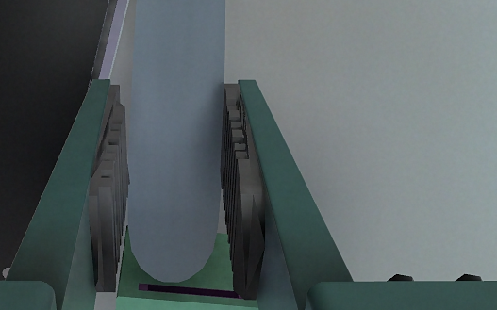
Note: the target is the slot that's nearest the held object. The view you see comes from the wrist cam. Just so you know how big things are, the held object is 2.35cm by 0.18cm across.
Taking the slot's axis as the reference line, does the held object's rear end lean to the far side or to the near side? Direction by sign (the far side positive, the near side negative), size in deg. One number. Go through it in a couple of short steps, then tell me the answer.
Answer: If it were straight, the held object would be seen about 53° from end-on
It's seen about 60° from end-on
Its rear end leans 60 - 53 = 7° to the far side, so its leading end points to the near side
So: 7

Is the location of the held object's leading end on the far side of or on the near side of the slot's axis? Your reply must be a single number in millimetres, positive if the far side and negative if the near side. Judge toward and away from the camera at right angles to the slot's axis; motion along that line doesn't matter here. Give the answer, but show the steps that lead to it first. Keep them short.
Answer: Leading end at (171, 280), slot at (193, 291)
Gap along the axis ≈ 3.0 mm
Pushed straight in, it lands at (169, 289)
Its miss has a component of 1.4 px to the near side
Scale that way ≈ 2.4 px/mm
Offset = 1.4 / 2.4 = 0.6 mm
So: -0.6

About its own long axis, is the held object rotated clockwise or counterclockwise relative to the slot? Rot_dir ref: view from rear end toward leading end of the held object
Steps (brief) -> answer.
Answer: Across its leading end, its midline runs from (151, 280) to (190, 280)
Matched to the slot, that would run from (151, 279) to (190, 280)
So it's rolled about 2° counterclockwise
So: Counterclockwise

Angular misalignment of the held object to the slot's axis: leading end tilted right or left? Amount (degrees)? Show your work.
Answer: Leading end at (171, 280)
50 mm back along its center line: (177, 96)
If it were straight, that would be at (191, 105)
The difference has a component of 15.4 px left
At about 4.23 px/mm, that's 15.4 / 4.23 = 3.6 mm
Its rear end leans asin(3.6 / 50) = 4° that way, so its leading end points right
So: 4 degrees right
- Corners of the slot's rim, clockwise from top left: (148, 284), (237, 291), (238, 298), (147, 290)
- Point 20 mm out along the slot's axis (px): (201, 227)
